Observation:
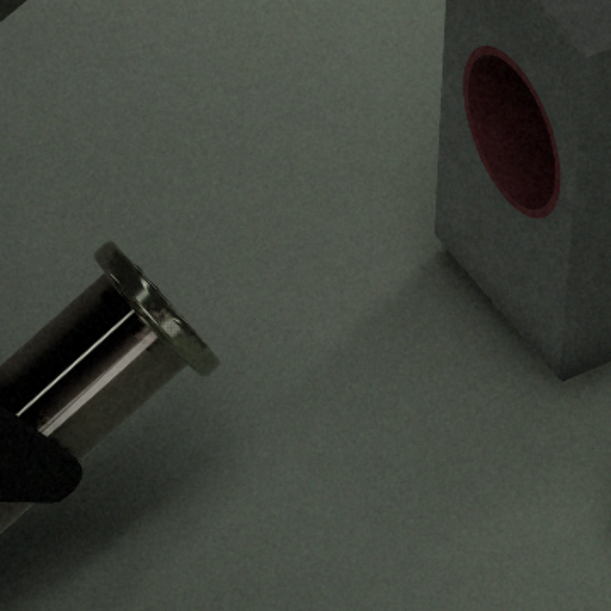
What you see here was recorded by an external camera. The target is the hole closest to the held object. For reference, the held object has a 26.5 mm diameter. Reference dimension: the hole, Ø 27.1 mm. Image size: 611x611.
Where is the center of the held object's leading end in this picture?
[167, 300]

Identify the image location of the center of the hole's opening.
[510, 132]

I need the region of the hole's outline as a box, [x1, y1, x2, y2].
[468, 54, 555, 209]

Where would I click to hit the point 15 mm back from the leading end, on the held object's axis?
[95, 364]

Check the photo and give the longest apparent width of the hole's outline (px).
164

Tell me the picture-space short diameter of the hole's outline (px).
70

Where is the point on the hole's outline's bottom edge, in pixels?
[540, 208]

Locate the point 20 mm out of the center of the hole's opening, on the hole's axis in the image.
[407, 171]

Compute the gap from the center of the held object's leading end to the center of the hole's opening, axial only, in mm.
66

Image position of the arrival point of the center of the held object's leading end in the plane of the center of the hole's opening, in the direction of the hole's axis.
[524, 163]

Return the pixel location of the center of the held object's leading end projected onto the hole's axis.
[153, 267]

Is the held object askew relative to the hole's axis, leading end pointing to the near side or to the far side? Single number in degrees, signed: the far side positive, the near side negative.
-20

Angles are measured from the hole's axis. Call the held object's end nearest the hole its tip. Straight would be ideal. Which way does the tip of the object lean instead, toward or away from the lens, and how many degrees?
Toward the lens, 20°

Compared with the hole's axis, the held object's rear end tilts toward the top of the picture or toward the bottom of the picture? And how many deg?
21° down

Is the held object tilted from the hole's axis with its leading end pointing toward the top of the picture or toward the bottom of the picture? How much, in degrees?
21° up

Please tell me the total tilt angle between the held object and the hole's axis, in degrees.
28
